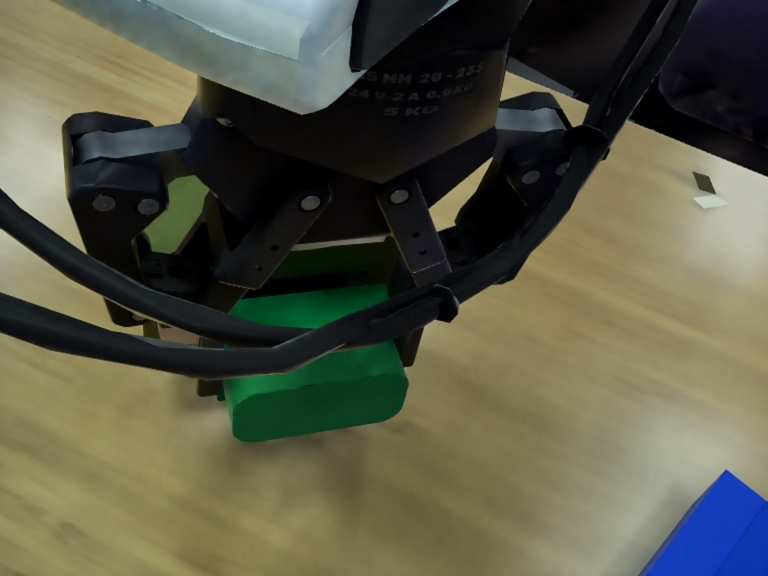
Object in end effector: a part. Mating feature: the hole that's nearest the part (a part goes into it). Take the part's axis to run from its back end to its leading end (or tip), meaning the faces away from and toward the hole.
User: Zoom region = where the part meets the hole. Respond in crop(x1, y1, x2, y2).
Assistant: crop(110, 200, 440, 530)
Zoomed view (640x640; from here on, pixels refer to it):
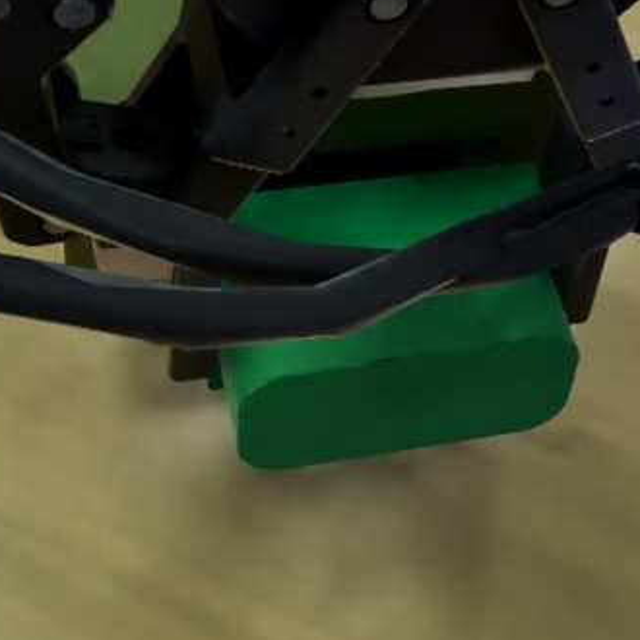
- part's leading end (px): (362, 236)
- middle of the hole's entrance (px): (324, 206)
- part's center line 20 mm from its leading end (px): (386, 319)
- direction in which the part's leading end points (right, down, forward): [-0.28, -0.72, 0.64]
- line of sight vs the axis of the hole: 53.3°
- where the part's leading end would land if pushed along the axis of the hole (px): (353, 200)
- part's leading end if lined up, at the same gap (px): (333, 243)

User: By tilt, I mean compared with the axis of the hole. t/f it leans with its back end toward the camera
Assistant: true

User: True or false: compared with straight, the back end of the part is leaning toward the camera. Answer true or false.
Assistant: true

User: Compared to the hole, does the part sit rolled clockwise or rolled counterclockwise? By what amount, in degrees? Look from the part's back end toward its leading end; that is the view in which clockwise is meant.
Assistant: 0.6° counterclockwise
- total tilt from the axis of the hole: 4.3°
